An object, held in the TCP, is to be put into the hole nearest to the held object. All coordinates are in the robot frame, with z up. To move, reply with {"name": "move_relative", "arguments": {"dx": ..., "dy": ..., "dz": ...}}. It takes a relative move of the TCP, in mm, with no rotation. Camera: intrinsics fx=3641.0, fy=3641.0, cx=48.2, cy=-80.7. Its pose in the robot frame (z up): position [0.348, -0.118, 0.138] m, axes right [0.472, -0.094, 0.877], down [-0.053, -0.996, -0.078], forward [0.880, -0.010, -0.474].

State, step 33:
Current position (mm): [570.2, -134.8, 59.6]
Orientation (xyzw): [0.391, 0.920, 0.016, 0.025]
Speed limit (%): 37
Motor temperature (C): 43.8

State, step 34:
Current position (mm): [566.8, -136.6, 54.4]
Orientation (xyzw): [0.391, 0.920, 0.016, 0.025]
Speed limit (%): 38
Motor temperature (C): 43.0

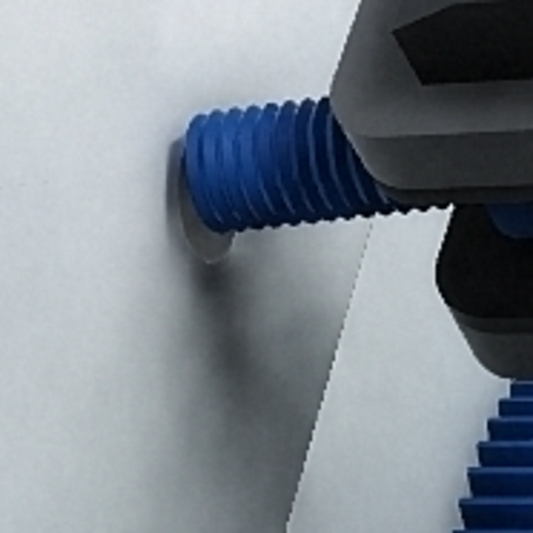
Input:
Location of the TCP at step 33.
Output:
[570.2, -134.8, 59.6]
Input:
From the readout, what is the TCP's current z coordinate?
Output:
54.4
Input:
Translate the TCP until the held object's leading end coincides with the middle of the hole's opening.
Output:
{"name": "move_relative", "arguments": {"dx": 3.4, "dy": -1.8, "dz": -1.7}}
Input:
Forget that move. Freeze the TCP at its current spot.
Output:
{"name": "move_relative", "arguments": {"dx": 0.0, "dy": 0.0, "dz": 0.0}}
